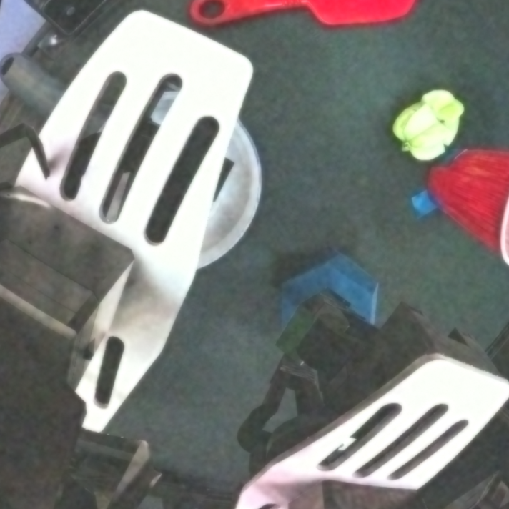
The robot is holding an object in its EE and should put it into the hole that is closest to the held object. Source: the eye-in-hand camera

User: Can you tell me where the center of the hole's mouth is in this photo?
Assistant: (324, 315)
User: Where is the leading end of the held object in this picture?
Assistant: (322, 318)
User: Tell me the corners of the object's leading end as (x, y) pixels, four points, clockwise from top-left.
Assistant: (323, 287), (349, 306), (322, 346), (298, 328)
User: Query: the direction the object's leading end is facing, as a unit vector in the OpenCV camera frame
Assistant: [0.42, -0.10, 0.90]
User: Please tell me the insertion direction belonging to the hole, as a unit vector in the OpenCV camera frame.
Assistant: [0.31, -0.14, 0.94]
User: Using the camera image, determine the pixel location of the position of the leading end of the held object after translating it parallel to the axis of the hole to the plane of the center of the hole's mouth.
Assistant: (327, 312)
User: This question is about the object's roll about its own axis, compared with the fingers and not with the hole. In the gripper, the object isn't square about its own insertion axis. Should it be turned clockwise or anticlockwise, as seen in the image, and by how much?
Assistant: clockwise, 2.4°
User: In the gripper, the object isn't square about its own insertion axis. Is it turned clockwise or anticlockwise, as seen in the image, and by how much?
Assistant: anticlockwise, 2.4°
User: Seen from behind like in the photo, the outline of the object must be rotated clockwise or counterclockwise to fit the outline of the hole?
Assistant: clockwise
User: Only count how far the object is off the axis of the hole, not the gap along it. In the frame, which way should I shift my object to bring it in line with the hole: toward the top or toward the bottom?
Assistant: bottom
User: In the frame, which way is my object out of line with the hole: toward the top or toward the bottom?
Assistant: top
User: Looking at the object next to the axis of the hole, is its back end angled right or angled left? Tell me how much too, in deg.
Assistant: 7.1 degrees left
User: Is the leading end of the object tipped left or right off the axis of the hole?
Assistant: right
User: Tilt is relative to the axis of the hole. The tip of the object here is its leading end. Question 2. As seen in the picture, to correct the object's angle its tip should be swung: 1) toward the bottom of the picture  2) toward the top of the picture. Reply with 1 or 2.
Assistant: 2
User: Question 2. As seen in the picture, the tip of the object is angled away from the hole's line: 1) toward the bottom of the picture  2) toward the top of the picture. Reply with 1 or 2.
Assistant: 1
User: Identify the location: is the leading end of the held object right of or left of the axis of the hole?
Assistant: right
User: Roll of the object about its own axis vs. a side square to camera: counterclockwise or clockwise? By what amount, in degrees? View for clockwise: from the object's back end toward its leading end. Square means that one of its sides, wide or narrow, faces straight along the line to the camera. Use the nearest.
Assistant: 18.8 degrees counterclockwise
